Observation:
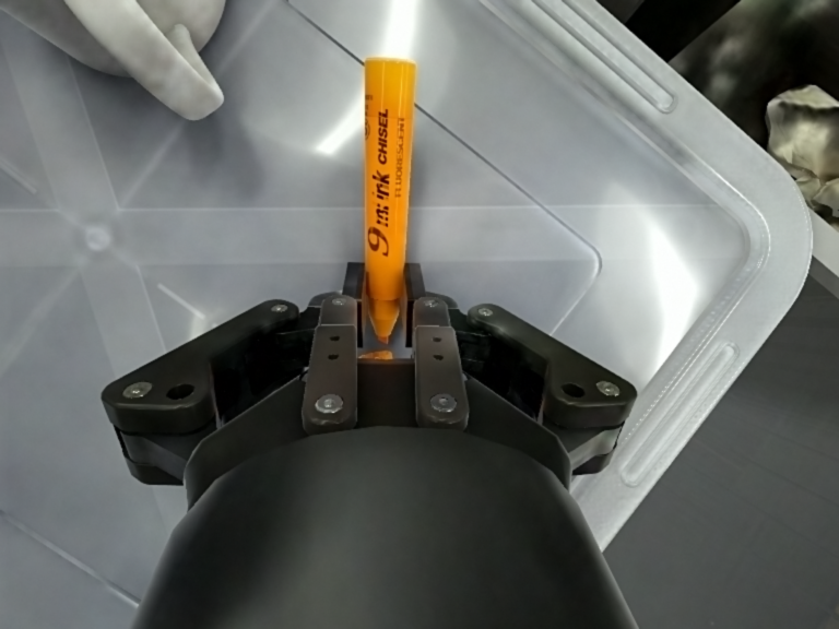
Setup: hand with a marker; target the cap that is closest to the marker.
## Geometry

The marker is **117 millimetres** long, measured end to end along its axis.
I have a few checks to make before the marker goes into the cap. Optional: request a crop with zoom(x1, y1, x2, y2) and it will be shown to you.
zoom(320, 280, 430, 390)
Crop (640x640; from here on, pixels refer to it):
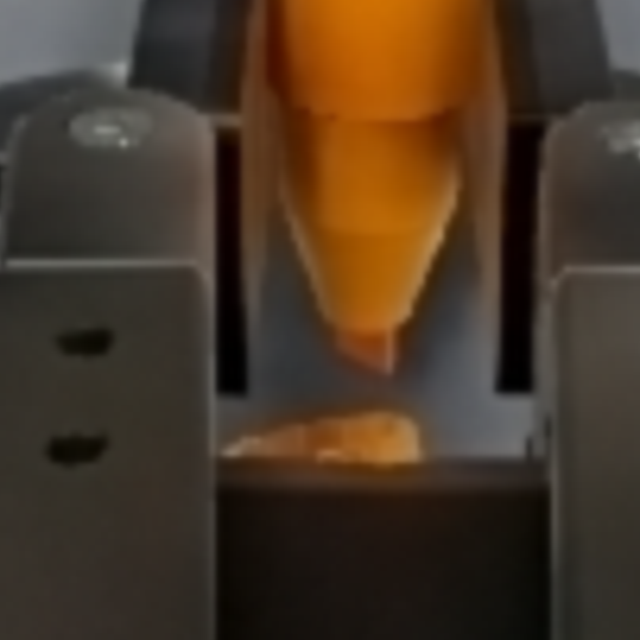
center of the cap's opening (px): [317, 438]
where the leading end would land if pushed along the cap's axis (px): [381, 425]
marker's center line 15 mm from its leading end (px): [376, 206]
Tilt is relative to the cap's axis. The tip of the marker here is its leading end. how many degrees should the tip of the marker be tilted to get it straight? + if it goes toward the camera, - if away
+22°
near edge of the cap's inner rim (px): [318, 453]
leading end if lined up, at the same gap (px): [306, 380]
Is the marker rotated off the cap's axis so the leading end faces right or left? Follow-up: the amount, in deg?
10 degrees left
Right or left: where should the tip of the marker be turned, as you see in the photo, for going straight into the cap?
right
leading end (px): [371, 367]
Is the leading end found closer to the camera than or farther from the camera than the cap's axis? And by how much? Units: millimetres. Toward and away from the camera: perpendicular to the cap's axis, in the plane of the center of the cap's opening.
Hard to tell from this view: probably between 7.0 mm closer and 6.0 mm farther. A closer look or another angle would help.
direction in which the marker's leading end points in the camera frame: [-0.06, 0.89, 0.44]
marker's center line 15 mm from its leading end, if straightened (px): [340, 189]
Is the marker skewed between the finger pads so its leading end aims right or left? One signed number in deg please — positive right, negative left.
0
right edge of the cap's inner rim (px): [399, 423]
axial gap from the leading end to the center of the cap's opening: 4.9 mm
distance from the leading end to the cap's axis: 5.4 mm
